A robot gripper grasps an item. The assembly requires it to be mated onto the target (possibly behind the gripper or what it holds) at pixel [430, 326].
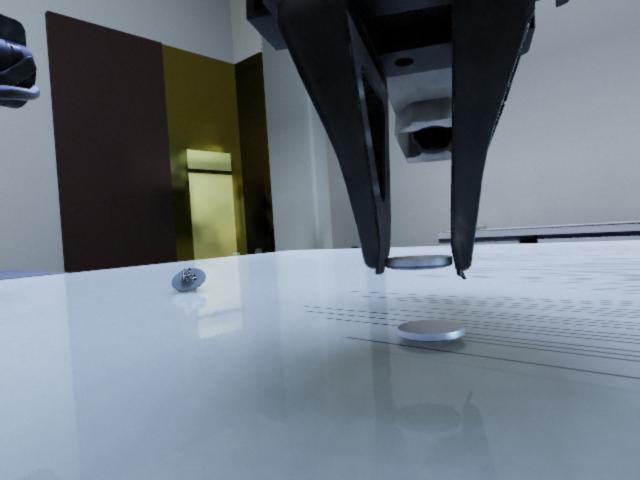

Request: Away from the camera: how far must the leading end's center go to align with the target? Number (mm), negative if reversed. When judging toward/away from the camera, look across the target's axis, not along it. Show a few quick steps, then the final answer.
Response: Leading end at (418, 267), target at (430, 326)
Gap along the axis ≈ 18.2 mm
Pushed straight on, it lands at (422, 327)
Its miss has a component of 1.4 px towards the camera
Scale that way ≈ 0.72 px/mm
Offset = 1.4 / 0.72 = 1.9 mm
=> +1.9
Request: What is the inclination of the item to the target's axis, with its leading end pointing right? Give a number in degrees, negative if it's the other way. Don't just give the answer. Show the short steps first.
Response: Leading end at (418, 267)
10 mm back along its center line: (416, 234)
If it were straight, that would be at (416, 234)
The difference has a component of 0.3 px right
At about 3.4 px/mm, that's 0.3 / 3.4 = 0.1 mm
Its top leans asin(0.1 / 10) = 1° that way, so its leading end points left
=> -1
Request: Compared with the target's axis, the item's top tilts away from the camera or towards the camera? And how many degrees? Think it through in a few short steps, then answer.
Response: If it were straight, the item would be seen about 85° from end-on
It's seen about 86° from end-on
Its top leans 86 - 85 = 1° away from the camera, so its leading end points towards the camera
=> Away, 1°
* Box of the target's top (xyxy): [397, 319, 464, 333]
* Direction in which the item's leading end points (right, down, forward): [0.05, 1.00, 0.01]
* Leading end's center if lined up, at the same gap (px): (426, 266)
